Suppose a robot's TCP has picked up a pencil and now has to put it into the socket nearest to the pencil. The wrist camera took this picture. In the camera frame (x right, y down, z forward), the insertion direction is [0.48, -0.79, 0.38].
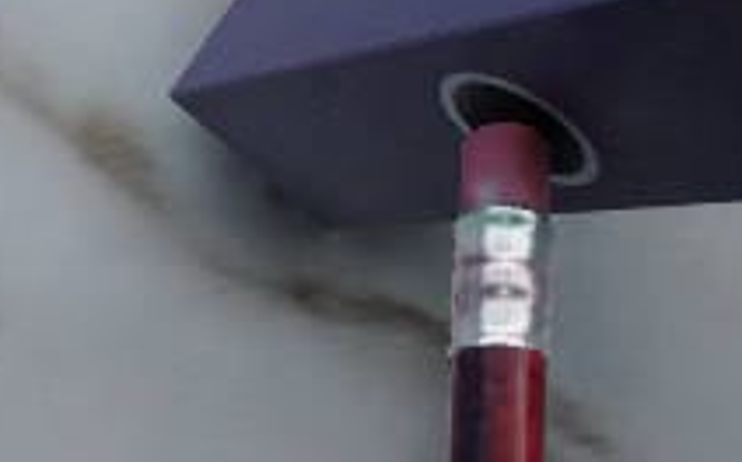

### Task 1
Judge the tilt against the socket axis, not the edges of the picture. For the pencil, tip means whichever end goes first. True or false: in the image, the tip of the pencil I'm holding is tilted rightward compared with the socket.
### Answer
False
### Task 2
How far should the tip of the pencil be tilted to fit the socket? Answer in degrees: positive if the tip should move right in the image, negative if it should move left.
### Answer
+26°
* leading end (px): [507, 138]
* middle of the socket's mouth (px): [518, 130]
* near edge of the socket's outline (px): [535, 102]
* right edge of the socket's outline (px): [583, 169]
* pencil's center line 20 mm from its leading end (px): [499, 368]
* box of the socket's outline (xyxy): [452, 81, 585, 176]
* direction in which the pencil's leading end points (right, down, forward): [0.03, -0.91, 0.42]
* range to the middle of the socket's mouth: 15.7 cm
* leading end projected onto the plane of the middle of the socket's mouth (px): [519, 118]
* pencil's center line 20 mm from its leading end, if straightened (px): [385, 338]
